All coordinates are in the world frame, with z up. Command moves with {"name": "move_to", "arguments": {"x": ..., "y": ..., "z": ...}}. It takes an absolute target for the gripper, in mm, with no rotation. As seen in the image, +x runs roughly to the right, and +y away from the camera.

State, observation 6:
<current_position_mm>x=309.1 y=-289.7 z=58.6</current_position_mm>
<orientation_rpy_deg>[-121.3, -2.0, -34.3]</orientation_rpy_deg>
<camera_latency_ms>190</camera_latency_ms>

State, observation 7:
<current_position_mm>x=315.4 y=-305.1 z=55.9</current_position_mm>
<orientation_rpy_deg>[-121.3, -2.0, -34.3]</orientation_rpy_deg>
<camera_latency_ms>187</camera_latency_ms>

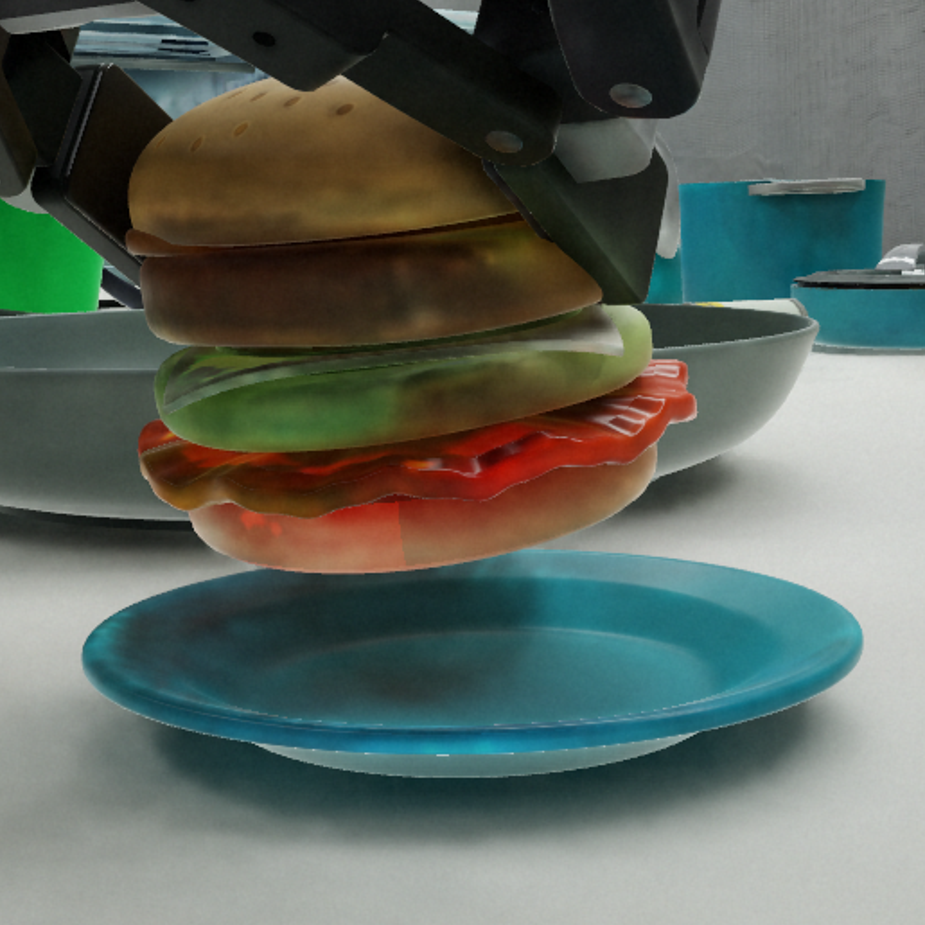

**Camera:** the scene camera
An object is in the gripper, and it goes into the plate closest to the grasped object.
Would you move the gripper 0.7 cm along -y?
{"name": "move_to", "arguments": {"x": 315.4, "y": -312.1, "z": 55.9}}
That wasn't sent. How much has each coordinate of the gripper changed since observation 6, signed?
x=6.3 y=-15.4 z=-2.7
